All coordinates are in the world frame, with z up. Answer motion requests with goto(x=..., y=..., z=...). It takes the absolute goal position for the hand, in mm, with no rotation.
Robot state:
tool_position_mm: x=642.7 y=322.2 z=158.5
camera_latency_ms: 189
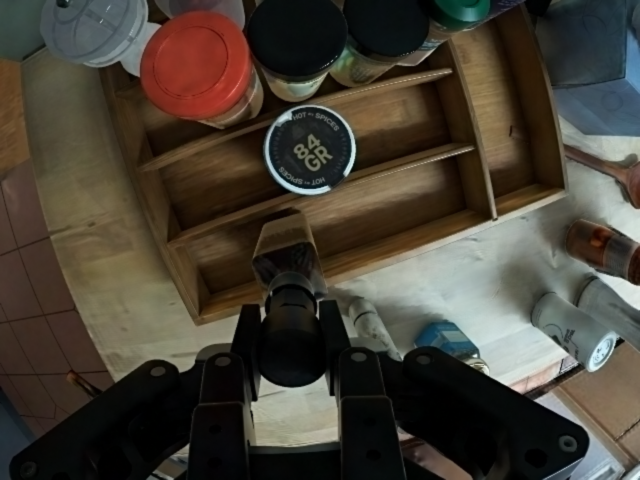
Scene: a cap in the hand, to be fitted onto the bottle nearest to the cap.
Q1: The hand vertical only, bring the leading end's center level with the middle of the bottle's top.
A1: goto(x=642.7, y=322.2, z=148.8)
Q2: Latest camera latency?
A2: 189 ms
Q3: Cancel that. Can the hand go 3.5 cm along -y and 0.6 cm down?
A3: goto(x=642.7, y=287.2, z=152.5)
